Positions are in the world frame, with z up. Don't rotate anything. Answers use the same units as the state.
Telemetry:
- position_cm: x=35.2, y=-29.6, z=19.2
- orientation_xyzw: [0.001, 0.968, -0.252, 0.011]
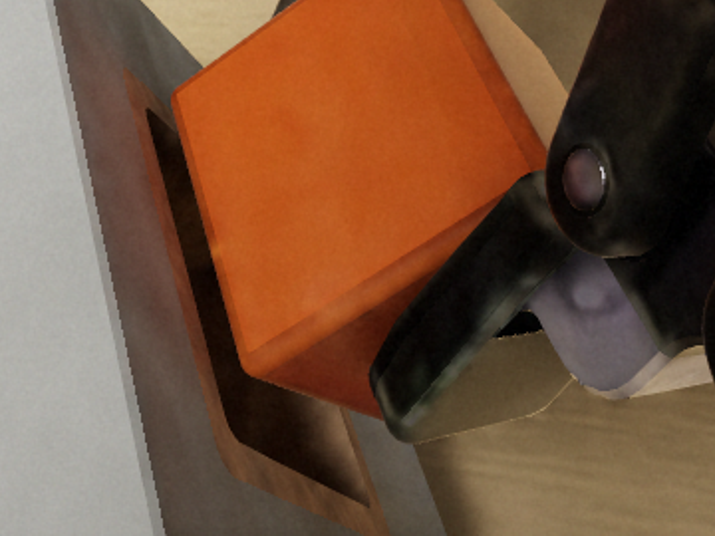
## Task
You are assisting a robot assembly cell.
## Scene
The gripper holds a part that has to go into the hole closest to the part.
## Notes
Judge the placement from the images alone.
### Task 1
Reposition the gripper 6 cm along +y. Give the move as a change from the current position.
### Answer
x=0.0, y=6.0, z=0.0
